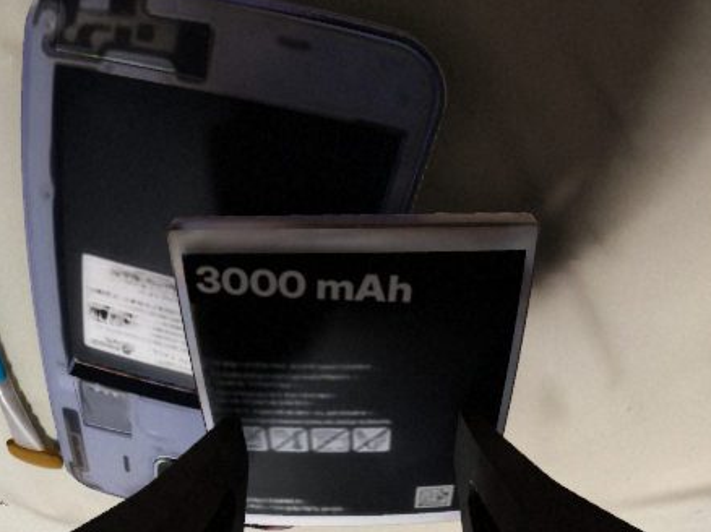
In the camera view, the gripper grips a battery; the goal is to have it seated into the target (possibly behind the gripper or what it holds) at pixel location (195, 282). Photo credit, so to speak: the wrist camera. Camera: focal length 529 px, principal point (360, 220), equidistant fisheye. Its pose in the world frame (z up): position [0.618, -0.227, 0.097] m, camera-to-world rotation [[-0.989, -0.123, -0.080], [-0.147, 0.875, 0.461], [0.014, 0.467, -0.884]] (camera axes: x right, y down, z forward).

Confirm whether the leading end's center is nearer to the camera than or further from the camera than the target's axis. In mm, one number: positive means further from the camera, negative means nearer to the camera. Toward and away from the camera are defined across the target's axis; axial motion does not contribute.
12.1

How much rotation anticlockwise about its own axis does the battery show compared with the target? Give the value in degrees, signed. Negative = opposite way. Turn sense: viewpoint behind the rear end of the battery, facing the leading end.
14.6

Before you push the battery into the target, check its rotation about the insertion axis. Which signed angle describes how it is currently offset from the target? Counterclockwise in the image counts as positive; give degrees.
+14.6°

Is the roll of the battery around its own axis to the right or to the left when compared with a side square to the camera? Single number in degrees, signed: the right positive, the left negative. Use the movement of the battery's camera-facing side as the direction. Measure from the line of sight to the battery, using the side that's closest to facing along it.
0.4

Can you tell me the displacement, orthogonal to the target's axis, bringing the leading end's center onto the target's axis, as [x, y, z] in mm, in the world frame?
[35.0, -15.0, 0.0]

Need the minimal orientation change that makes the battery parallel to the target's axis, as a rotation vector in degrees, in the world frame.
[-6, 0, 0]

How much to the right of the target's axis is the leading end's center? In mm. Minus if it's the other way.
36.1

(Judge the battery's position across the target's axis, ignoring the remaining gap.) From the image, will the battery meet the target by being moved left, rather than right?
Yes

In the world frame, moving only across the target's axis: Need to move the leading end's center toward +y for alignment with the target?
No

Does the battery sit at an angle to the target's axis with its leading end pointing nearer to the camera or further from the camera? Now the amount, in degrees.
6.0° further

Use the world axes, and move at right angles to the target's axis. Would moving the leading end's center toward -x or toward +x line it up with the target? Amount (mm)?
35.0 mm +x

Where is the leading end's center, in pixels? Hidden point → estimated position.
(355, 396)

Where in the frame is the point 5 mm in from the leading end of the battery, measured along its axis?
(355, 412)

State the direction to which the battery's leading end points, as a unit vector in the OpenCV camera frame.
[-0.02, -0.37, 0.93]

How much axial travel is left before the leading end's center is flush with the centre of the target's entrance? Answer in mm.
11.9 mm

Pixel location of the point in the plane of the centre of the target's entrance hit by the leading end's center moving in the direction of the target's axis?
(355, 357)
